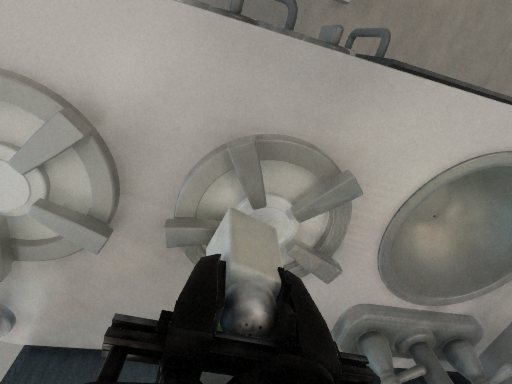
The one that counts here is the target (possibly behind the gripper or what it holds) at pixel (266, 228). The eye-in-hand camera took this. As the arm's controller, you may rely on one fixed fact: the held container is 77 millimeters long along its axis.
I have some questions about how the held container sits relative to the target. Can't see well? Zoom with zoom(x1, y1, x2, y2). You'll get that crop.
zoom(110, 74, 420, 384)
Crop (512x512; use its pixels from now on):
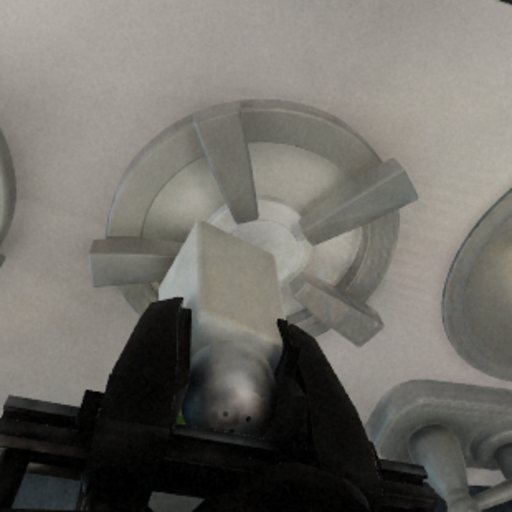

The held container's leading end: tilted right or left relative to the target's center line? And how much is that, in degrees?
0 deg

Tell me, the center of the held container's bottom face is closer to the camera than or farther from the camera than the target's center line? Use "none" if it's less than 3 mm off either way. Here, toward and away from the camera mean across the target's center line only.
closer

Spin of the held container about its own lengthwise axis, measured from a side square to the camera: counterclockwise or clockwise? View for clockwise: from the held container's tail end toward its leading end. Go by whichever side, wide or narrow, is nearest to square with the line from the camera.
clockwise

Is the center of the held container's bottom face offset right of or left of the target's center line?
left

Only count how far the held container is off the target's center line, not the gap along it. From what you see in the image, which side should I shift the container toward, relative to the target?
The right

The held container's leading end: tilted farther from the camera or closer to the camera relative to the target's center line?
farther

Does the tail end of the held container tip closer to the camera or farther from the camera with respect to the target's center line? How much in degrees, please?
closer, 9 deg

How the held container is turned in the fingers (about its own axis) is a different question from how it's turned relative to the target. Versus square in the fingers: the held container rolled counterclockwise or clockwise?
clockwise
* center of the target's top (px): (258, 255)
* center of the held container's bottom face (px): (217, 273)
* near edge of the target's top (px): (253, 221)
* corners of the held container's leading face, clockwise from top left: (198, 217), (277, 255), (234, 323), (157, 290)
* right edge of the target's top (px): (299, 249)
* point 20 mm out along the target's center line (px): (265, 285)
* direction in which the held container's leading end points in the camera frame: [-0.08, -0.33, 0.94]
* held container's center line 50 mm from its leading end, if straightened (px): (226, 375)
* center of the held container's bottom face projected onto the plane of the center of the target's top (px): (214, 246)
